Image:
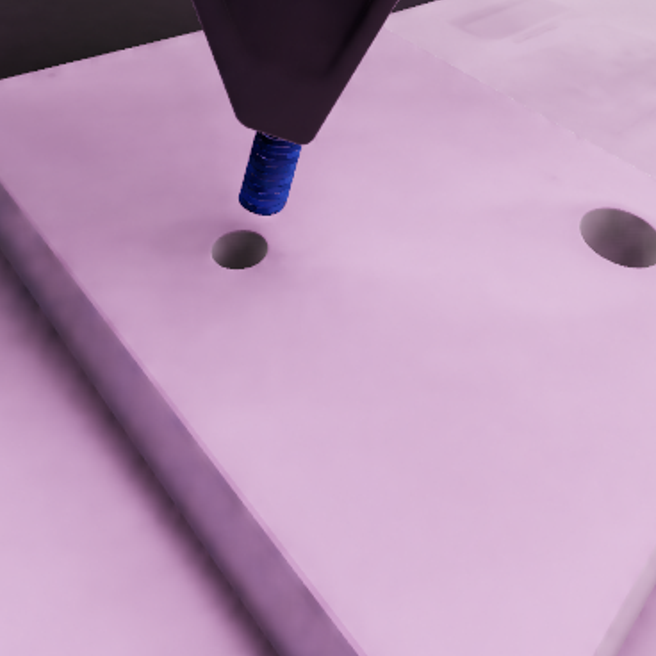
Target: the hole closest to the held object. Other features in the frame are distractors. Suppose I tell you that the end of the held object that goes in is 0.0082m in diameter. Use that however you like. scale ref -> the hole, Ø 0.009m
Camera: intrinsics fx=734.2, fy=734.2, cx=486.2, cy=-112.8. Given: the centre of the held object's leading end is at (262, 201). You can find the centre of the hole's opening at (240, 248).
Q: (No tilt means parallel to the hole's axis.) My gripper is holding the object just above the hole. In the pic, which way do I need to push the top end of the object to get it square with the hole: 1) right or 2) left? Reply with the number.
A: 2
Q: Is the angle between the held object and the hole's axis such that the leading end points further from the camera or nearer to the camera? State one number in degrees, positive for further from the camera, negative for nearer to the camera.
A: -1
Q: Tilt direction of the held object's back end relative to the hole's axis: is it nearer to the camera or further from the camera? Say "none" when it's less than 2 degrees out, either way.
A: none
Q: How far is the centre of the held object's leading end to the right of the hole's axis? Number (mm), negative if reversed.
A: +2.7
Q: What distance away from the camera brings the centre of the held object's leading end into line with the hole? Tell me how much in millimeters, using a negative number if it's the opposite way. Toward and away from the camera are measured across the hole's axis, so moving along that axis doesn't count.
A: -1.5
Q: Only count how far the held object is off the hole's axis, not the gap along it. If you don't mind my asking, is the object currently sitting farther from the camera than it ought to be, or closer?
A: farther
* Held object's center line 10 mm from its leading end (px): (276, 151)
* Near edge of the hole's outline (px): (237, 268)
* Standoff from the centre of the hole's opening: 8.1 mm
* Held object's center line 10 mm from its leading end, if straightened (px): (268, 150)
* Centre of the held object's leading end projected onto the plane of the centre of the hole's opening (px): (257, 241)
